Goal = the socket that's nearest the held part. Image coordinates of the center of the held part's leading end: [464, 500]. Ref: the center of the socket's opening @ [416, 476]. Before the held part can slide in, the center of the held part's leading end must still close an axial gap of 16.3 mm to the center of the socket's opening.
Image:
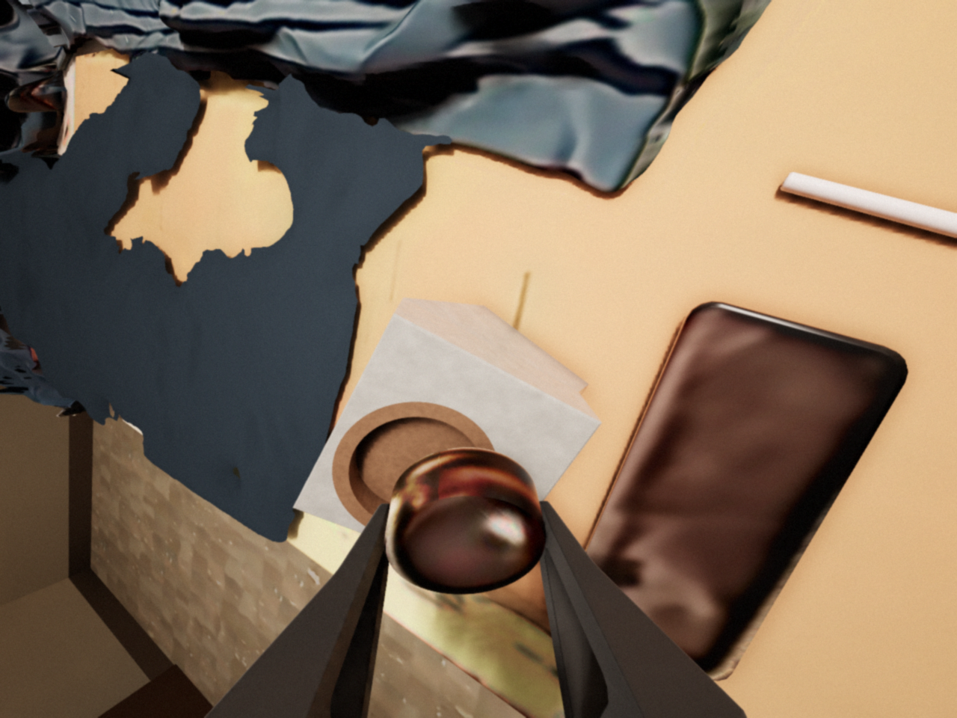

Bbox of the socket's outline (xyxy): [349, 417, 482, 528]
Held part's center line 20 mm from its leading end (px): [466, 550]
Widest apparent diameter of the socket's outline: 134 px
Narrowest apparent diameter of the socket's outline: 111 px
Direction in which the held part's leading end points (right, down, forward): [-0.05, -0.50, 0.87]
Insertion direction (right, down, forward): [-0.07, -0.34, 0.94]
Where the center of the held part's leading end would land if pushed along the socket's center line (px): [463, 473]

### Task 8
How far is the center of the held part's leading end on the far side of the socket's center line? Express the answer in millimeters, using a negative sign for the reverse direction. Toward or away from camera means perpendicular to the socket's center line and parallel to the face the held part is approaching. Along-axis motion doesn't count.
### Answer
-1.5

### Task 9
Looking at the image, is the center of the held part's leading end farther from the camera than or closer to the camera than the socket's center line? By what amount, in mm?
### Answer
Closer, 1.5 mm

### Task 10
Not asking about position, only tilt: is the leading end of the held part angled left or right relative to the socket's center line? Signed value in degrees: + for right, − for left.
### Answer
1

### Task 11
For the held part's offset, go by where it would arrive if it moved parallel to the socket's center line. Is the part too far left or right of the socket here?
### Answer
right

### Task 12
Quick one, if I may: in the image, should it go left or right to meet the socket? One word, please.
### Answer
left

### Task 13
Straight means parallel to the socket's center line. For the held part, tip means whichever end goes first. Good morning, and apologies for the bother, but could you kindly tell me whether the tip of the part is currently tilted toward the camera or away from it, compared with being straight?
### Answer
Toward

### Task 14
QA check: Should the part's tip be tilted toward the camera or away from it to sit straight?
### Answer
The tip should be tilted 10° away from the camera.
